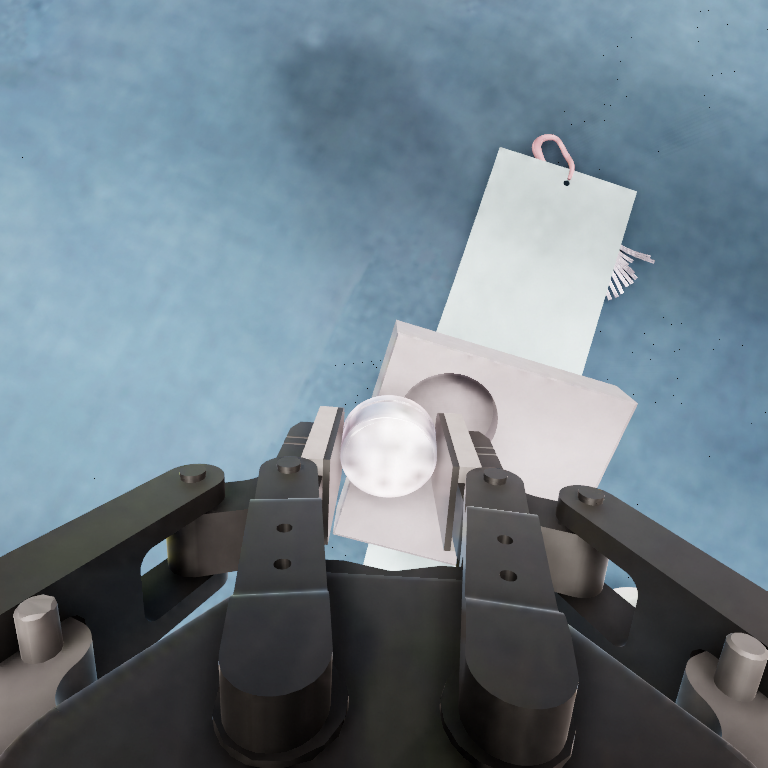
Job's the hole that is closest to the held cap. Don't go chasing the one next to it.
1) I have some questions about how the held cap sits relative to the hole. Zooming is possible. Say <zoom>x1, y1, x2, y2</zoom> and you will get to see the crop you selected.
<zoom>230, 250, 570, 590</zoom>
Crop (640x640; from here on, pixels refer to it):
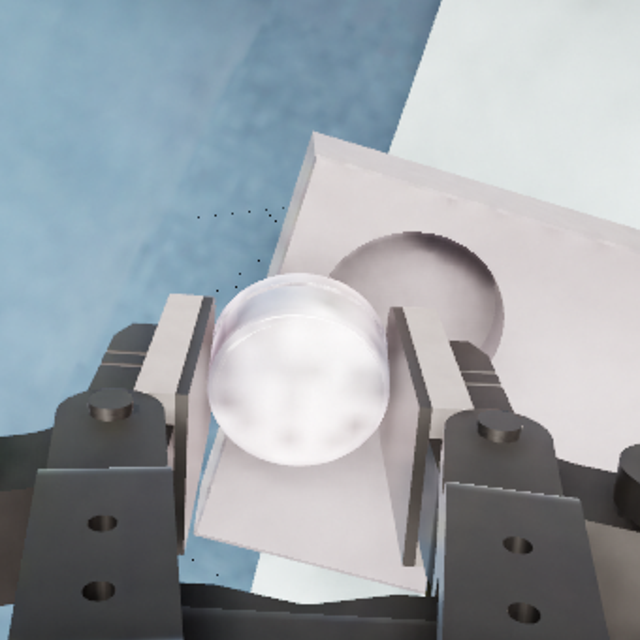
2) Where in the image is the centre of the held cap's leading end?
x=299, y=352
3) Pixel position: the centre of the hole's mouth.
x=409, y=322
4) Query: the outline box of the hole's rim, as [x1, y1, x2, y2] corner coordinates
[314, 232, 504, 407]
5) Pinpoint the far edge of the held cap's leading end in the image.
x=312, y=425
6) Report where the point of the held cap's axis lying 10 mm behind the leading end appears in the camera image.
x=298, y=386
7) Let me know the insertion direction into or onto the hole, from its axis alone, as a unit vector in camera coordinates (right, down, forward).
[0.00, -0.32, 0.95]
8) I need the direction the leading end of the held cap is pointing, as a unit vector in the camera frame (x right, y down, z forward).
[0.02, -0.42, 0.91]
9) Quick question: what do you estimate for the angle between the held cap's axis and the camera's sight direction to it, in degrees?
30
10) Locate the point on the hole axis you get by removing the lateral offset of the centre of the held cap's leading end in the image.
x=411, y=332
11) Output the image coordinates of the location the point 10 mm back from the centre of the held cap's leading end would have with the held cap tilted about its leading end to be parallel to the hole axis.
x=299, y=380
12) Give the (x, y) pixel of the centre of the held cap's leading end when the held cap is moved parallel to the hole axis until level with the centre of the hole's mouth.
x=298, y=341
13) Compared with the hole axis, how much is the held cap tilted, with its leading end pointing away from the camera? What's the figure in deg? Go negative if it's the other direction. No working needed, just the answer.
-5
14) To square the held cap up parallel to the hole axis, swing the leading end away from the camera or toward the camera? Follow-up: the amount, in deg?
5° away
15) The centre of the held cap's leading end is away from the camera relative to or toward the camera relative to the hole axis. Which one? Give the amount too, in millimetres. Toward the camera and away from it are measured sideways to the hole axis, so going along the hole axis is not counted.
1 mm away
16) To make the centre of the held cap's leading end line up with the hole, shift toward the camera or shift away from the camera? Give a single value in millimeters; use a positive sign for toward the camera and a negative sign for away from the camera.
1
